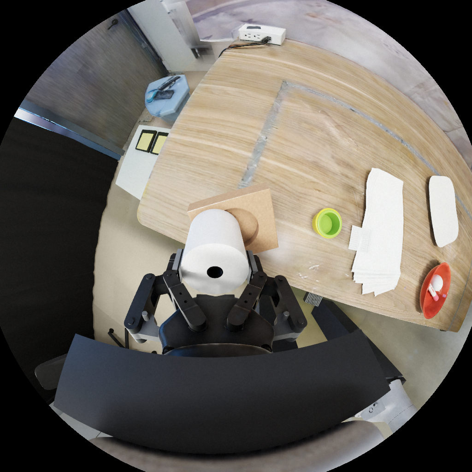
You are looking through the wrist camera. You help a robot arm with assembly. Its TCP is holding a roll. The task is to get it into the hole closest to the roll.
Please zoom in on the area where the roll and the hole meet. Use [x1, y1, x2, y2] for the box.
[150, 140, 320, 310]
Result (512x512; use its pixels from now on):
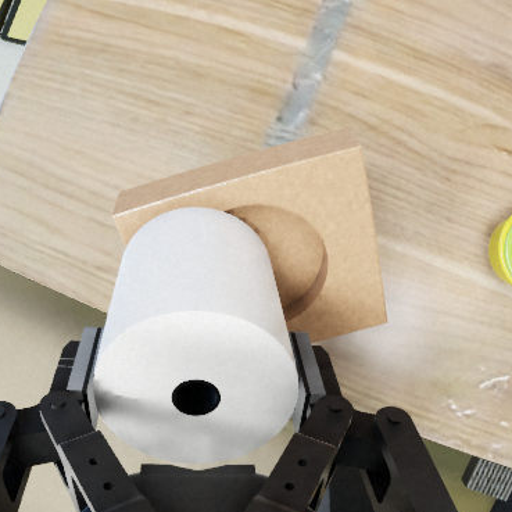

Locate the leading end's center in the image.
[195, 277]

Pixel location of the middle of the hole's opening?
[255, 272]

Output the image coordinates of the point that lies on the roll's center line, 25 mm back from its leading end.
[195, 306]

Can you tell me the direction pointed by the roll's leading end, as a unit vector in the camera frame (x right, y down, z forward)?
[-0.10, -0.52, 0.85]

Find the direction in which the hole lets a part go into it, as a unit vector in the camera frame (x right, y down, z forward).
[-0.10, -0.57, 0.82]

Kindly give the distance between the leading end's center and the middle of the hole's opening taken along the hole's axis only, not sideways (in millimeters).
5 mm

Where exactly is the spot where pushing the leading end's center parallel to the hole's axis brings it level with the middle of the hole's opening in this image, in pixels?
[195, 271]

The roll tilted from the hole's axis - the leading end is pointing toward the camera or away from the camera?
away

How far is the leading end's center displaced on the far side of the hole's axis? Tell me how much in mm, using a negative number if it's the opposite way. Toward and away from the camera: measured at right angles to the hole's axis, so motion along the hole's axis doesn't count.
-3

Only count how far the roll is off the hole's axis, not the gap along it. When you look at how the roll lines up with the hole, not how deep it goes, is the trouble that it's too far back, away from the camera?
No
